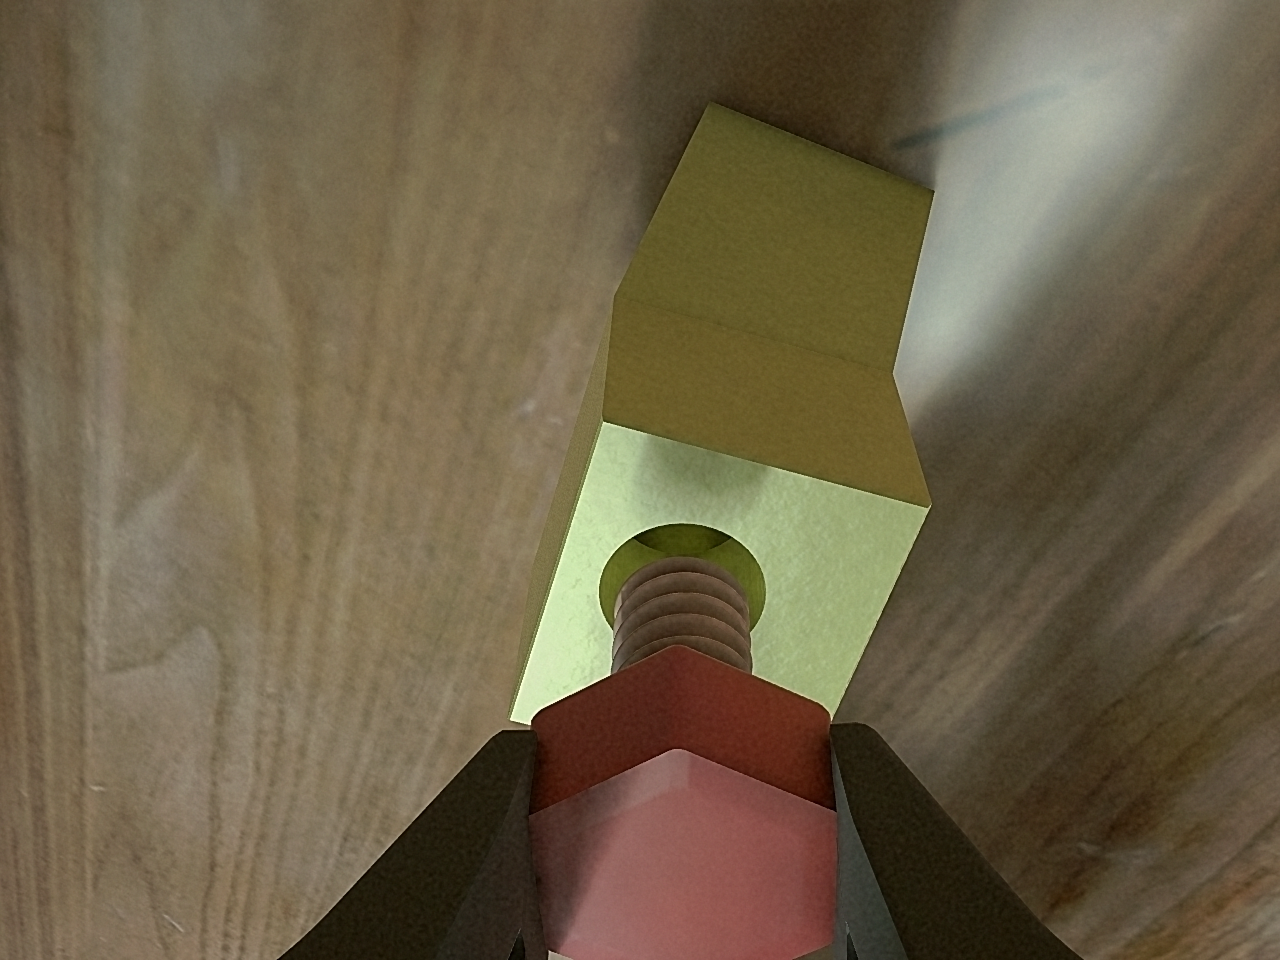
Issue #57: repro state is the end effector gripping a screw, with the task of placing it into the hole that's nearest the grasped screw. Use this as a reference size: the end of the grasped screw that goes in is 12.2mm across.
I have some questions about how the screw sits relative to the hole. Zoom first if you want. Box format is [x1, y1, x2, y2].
[420, 200, 1180, 960]
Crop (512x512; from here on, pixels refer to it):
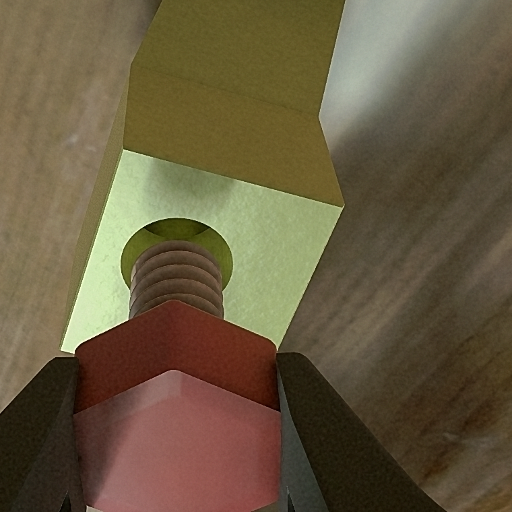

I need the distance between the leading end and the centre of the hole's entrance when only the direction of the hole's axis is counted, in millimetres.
9.8 mm

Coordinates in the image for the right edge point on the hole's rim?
(233, 265)

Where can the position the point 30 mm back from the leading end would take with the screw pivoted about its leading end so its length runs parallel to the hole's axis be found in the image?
(176, 433)

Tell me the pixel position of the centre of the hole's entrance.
(176, 265)

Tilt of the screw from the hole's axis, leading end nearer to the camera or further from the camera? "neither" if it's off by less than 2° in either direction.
neither

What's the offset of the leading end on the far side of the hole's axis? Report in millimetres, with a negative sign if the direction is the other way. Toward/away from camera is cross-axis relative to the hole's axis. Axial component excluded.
-5.5

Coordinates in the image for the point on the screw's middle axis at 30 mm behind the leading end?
(177, 437)

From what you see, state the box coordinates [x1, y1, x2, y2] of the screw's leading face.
[131, 236, 220, 308]

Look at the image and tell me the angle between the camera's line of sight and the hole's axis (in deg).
35°

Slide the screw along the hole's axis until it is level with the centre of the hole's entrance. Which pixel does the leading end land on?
(176, 234)
